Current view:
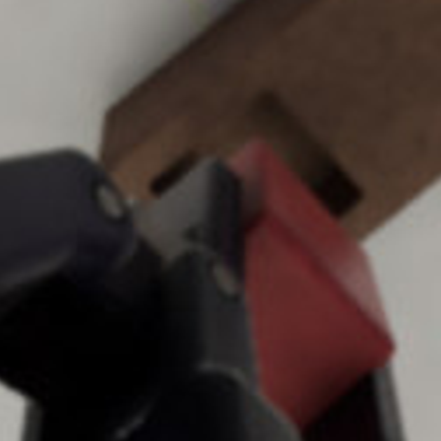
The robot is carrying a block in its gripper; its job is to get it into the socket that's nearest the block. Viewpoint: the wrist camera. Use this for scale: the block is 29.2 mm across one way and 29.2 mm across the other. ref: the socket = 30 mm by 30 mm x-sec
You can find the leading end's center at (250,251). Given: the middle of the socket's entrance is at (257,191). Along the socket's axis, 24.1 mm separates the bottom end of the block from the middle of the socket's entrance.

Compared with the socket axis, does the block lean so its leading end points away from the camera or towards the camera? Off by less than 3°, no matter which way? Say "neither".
away
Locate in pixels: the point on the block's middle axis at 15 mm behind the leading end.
(254,298)
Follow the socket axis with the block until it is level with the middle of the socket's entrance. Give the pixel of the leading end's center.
(242,179)
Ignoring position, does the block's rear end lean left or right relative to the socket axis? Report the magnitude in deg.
1° left
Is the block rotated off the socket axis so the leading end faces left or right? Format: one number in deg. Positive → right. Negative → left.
1
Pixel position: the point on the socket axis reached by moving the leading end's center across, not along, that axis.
(266,264)
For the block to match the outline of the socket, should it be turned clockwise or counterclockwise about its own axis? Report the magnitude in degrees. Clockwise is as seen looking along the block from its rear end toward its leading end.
2° clockwise
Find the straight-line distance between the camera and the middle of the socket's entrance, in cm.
22.7 cm
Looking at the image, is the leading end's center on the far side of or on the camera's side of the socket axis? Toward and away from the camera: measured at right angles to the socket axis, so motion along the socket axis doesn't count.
camera's side
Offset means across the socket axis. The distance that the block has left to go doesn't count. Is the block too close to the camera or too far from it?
Too close
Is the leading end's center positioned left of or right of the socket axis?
left
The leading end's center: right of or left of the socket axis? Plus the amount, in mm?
2 mm left
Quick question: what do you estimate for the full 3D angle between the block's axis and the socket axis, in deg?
5
